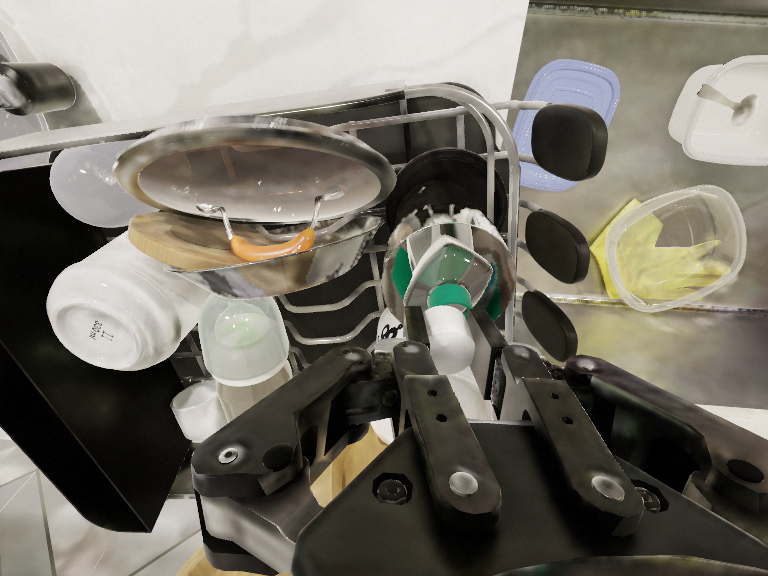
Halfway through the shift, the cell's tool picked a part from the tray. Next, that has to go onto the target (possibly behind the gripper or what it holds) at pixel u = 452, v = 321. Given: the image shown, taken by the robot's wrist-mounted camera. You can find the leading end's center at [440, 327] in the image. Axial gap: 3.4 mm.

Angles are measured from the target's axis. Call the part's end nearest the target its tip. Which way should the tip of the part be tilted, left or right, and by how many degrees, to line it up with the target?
Right, 5 degrees
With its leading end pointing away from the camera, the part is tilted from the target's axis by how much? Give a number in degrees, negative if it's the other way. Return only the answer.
+1
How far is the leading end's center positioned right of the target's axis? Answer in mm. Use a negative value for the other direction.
-5
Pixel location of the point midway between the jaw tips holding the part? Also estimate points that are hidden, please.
[441, 331]
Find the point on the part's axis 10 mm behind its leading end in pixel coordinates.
[444, 341]
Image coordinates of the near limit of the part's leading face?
[437, 305]
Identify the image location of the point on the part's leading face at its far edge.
[443, 348]
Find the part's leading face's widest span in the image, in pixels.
53
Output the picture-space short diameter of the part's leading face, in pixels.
43
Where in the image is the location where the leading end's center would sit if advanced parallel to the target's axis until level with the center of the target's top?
[440, 323]
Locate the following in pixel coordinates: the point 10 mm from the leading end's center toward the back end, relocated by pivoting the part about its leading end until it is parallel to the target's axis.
[442, 342]
